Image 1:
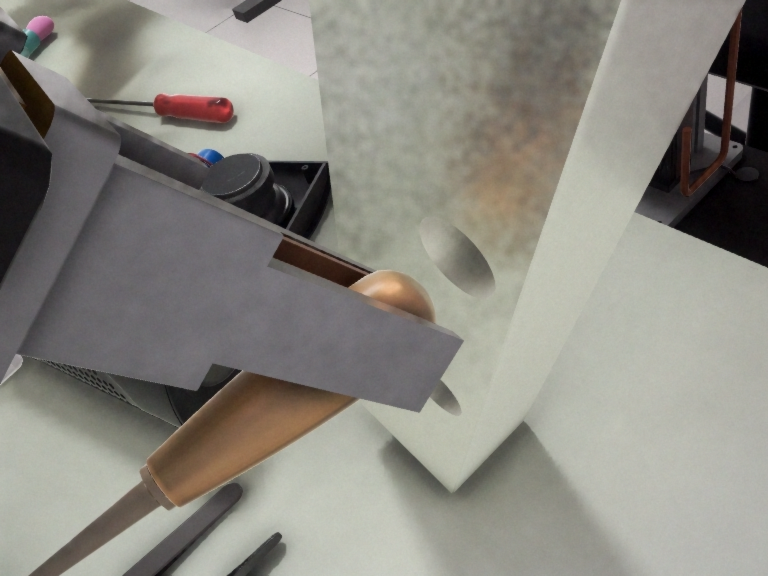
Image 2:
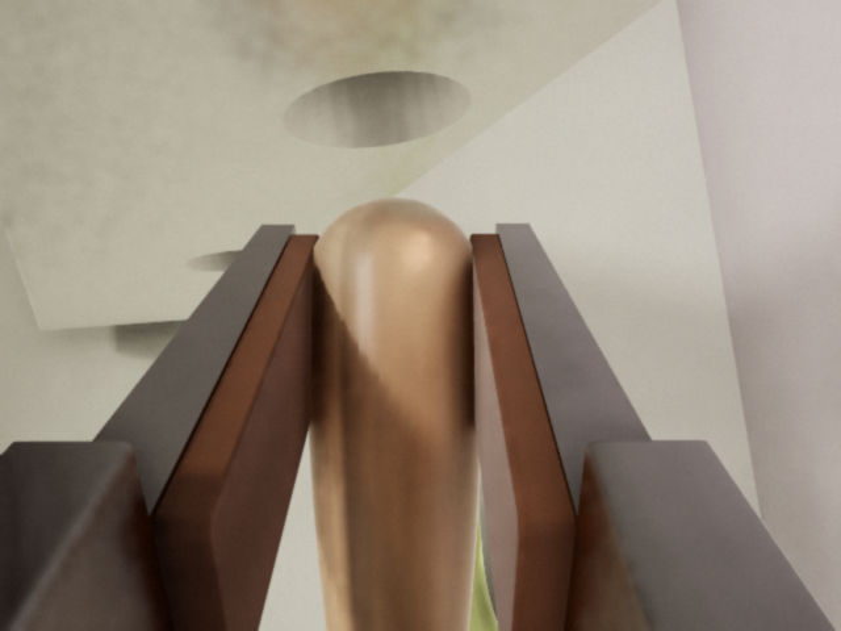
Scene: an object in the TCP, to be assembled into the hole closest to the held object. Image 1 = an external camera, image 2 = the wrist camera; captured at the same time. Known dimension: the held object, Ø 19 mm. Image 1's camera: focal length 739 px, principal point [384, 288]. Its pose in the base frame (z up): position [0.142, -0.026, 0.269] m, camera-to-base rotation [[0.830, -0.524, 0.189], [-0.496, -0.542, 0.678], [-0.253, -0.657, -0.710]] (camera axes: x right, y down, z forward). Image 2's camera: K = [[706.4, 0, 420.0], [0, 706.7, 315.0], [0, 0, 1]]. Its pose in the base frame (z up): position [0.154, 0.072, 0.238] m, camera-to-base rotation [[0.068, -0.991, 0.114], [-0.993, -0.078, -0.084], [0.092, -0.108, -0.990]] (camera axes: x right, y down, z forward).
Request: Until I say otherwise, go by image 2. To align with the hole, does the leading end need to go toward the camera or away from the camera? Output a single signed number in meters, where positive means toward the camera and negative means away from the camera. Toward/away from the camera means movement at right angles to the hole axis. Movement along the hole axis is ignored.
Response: 0.0003
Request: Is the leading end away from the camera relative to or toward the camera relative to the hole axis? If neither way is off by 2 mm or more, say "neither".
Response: neither
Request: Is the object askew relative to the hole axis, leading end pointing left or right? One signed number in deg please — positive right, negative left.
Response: 7
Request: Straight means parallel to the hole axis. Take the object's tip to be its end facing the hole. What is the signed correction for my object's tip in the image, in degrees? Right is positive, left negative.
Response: -7°
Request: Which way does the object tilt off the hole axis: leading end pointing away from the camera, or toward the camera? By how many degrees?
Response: 1° toward
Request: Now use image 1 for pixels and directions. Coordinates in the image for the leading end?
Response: [424, 290]
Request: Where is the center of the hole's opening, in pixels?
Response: [456, 258]
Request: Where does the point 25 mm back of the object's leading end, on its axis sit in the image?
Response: [323, 366]
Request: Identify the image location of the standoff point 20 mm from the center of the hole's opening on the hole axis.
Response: [385, 321]
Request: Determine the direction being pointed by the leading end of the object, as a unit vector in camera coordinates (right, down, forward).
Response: [0.79, -0.58, 0.22]
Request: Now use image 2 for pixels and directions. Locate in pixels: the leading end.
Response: [394, 200]
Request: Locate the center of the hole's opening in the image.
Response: [377, 114]
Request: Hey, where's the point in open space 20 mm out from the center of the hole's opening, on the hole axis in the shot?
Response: [400, 290]
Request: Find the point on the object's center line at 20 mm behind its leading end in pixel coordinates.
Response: [393, 381]
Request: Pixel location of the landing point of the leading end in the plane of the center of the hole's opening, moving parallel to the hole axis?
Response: [383, 114]
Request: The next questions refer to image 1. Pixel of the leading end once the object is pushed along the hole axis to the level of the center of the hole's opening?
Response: [458, 260]
